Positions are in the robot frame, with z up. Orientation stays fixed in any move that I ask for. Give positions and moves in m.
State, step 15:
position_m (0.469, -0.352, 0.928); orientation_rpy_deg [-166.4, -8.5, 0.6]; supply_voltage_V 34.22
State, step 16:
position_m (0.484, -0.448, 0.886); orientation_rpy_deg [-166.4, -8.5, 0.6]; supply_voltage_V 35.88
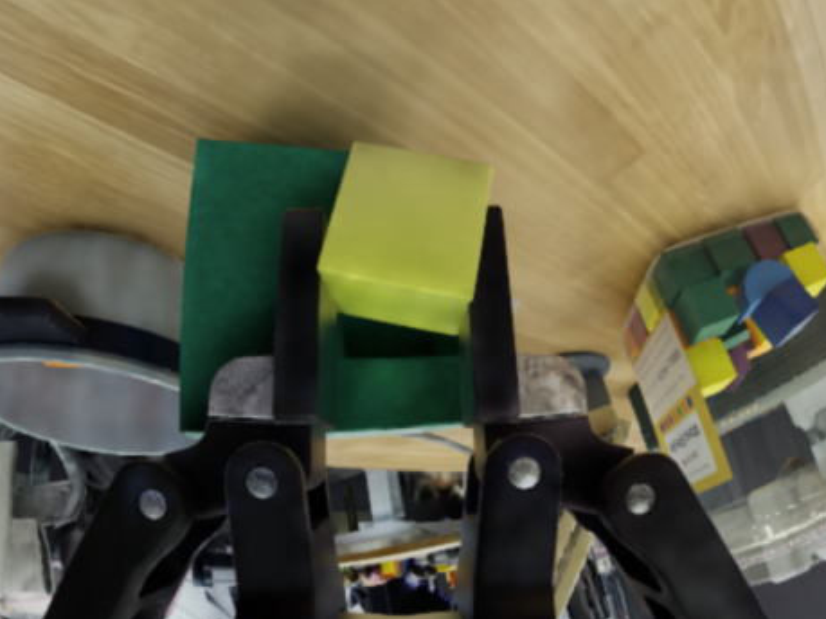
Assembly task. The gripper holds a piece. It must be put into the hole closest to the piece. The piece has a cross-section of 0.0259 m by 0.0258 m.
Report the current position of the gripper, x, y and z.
(0.484, -0.448, 0.886)
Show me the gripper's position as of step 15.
(0.469, -0.352, 0.928)
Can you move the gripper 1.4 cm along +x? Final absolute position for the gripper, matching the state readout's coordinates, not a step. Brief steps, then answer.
Now at (0.484, -0.448, 0.886)
Move by (0.014, 0.000, 0.000)
x: 0.484 + 0.014 = 0.498
y: -0.448 + 0.000 = -0.448
z: 0.886 + 0.000 = 0.886
=> (0.498, -0.448, 0.886)
